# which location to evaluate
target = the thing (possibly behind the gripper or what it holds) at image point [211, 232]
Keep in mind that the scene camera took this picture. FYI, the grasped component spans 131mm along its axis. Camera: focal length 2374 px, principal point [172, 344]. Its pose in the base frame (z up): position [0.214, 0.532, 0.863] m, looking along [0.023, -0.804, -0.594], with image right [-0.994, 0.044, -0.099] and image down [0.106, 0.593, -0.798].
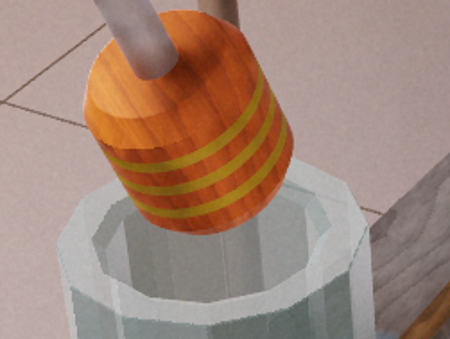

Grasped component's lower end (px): [221, 181]
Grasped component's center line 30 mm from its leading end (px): [144, 42]
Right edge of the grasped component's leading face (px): [292, 157]
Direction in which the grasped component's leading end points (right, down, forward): [0.37, 0.60, 0.70]
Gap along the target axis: 6.4 mm
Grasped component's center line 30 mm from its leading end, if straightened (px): [202, 4]
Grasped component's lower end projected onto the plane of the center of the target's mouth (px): [224, 216]
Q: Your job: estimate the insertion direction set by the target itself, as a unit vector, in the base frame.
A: [0.00, 0.00, -1.00]
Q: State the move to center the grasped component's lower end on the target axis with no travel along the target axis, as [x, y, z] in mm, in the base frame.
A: [2.3, 3.9, 0.0]
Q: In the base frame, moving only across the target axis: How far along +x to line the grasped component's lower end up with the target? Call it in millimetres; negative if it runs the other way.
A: 2.3
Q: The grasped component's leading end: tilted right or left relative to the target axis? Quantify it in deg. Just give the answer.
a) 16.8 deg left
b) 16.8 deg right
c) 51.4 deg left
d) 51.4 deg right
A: b
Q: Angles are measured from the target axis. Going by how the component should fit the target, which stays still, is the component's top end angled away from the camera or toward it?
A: The top end is angled 11.6 degrees toward the camera.
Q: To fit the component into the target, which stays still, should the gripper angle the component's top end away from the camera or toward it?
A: Angle the top end 11.6 degrees away from the camera.
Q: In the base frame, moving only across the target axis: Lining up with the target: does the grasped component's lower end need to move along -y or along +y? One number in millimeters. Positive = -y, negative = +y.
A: -3.9
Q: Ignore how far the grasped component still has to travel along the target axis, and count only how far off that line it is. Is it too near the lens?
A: No
